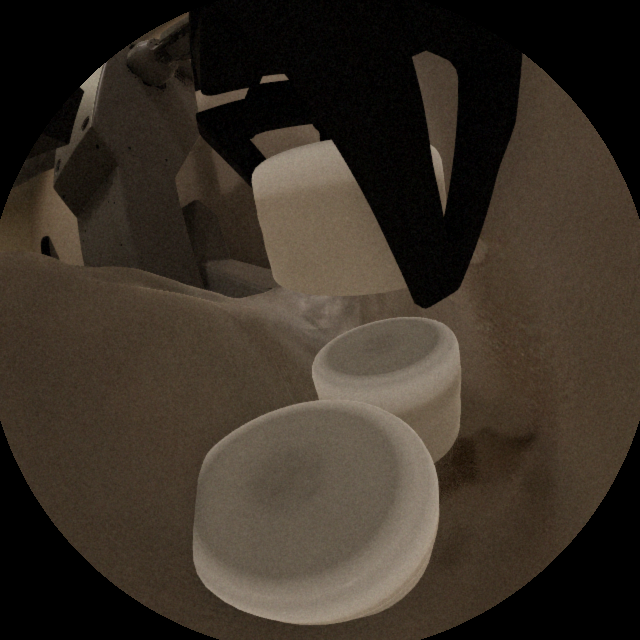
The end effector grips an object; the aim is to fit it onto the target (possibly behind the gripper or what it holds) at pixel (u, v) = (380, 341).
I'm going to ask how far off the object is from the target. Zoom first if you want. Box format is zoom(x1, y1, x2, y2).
zoom(180, 80, 530, 430)
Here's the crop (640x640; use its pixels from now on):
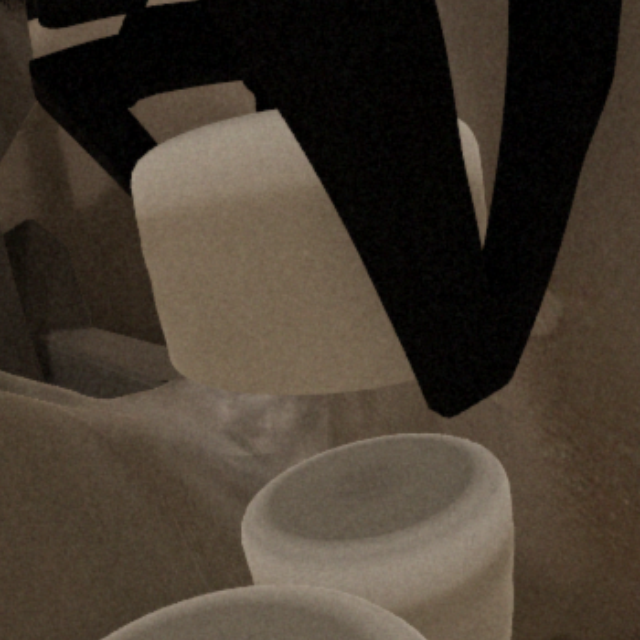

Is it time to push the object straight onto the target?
Not yet. Swing the object's tail end 9° to the left and 17° further from the camera, pivoting on its bottom. Then slide it straight on.
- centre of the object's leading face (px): (325, 320)
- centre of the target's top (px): (367, 478)
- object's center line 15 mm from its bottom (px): (314, 233)
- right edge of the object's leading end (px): (472, 309)
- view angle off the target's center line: 66°
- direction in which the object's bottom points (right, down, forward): [0.17, 0.83, 0.54]
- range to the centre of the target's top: 8.1 cm
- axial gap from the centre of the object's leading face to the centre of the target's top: 30.1 mm
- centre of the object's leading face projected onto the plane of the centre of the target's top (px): (366, 480)
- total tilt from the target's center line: 19°
